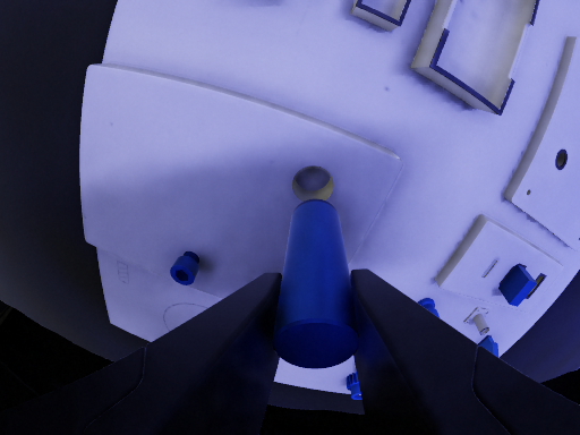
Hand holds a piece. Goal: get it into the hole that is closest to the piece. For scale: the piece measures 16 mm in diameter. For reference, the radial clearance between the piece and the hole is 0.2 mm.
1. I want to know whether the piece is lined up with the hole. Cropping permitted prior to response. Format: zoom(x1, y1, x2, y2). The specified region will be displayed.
zoom(120, 90, 440, 410)
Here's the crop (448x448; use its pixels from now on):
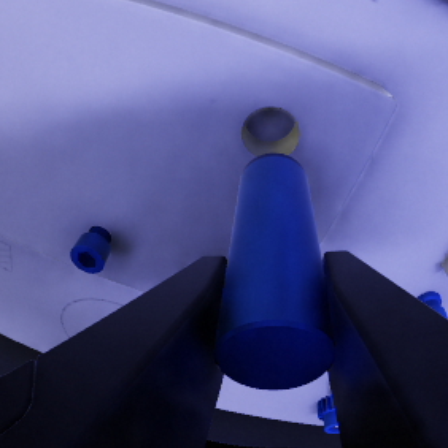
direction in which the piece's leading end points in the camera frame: [0.07, -0.46, 0.89]
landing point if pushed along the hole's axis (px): (272, 142)
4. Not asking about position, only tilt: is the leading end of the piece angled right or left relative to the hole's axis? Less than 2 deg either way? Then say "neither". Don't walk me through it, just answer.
neither
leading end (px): (273, 183)
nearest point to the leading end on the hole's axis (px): (271, 173)
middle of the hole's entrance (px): (270, 134)
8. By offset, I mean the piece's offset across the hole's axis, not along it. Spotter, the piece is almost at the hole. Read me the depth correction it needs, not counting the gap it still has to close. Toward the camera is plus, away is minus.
+2.5 mm
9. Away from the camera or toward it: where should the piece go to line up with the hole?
Toward it
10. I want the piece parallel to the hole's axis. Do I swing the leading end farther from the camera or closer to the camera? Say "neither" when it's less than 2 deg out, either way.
neither
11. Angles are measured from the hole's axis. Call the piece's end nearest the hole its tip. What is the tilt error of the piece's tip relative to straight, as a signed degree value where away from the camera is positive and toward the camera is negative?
+1.5°
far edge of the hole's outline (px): (271, 160)
